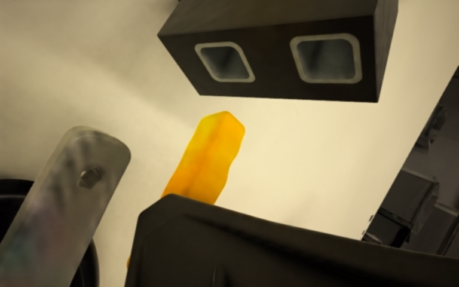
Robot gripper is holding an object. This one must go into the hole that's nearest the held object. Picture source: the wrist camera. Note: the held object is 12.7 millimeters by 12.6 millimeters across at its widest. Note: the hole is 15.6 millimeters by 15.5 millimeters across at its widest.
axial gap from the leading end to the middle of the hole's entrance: 20.1 mm
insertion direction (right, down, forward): [0.37, -0.84, 0.40]
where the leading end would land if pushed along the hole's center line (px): (248, 74)
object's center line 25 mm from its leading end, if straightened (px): (195, 187)
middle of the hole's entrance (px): (225, 63)
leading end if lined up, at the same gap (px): (202, 108)
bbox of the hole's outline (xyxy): [197, 45, 251, 78]

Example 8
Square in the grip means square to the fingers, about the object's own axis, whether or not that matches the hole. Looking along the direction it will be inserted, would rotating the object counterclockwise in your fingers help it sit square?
No

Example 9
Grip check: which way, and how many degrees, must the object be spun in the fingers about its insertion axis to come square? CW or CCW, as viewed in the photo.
CW 8.4°

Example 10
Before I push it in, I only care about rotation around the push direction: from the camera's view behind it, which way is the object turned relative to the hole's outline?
Counterclockwise
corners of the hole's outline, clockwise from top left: (197, 47), (235, 45), (251, 78), (216, 78)
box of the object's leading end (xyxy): [206, 106, 249, 130]

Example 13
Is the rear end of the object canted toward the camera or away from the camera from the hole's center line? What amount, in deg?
toward, 0.1 deg
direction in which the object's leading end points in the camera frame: [0.38, -0.83, 0.41]
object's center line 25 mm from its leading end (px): (195, 186)
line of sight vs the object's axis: 62.1 deg
